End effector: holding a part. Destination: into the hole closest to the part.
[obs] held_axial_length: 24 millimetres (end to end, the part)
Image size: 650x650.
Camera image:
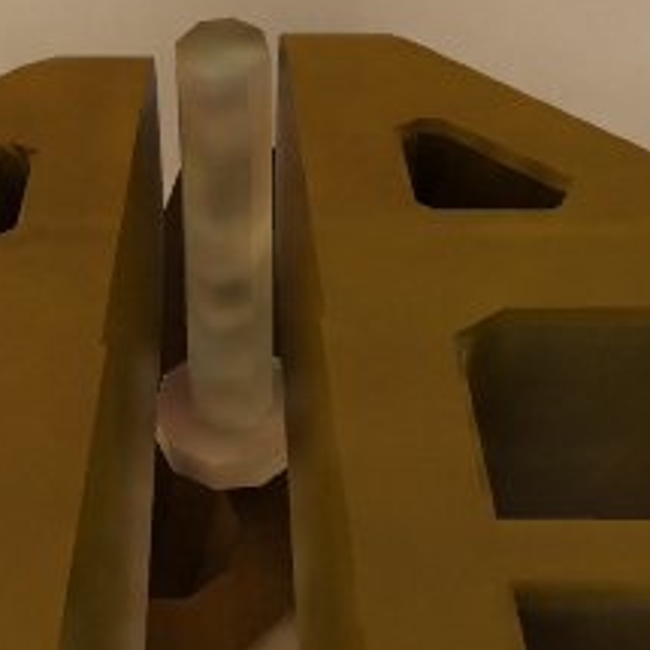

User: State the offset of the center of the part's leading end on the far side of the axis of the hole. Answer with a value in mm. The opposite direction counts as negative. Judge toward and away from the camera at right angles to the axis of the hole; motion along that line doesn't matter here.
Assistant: 3.9
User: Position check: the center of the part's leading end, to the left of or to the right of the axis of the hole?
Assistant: Right
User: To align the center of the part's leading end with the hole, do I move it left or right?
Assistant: Left
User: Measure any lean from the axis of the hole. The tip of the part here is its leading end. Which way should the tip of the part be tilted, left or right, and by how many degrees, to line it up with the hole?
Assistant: Left, 9 degrees
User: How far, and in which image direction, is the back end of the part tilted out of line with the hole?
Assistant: 9° to the left
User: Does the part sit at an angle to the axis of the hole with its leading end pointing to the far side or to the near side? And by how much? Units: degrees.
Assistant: 5° to the near side
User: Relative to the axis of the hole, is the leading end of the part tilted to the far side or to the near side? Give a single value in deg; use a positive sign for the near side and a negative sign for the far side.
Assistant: 5
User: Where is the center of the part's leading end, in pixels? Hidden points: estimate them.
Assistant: (231, 432)
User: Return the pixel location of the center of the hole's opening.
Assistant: (155, 526)
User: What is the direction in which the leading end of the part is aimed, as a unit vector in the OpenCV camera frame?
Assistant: [0.04, 0.74, 0.67]
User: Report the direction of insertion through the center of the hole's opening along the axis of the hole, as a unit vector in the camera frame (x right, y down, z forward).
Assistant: [-0.10, 0.66, 0.75]
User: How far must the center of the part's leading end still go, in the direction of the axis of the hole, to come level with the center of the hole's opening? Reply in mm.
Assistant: 2.8 mm
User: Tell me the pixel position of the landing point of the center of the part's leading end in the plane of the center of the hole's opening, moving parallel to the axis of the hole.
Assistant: (223, 465)
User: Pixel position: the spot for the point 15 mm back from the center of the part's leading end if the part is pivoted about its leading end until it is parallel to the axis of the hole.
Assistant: (279, 226)
